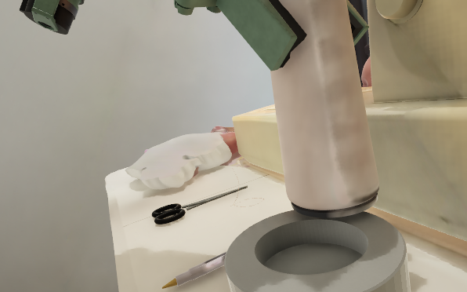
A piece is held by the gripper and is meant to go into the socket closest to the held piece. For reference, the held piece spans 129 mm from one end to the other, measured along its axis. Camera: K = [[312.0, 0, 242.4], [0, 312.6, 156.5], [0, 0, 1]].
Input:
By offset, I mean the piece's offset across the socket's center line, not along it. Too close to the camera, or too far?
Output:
Too far.

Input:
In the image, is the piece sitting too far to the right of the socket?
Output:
Yes

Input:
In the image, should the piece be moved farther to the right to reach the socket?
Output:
No

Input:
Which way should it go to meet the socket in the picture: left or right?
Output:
Left
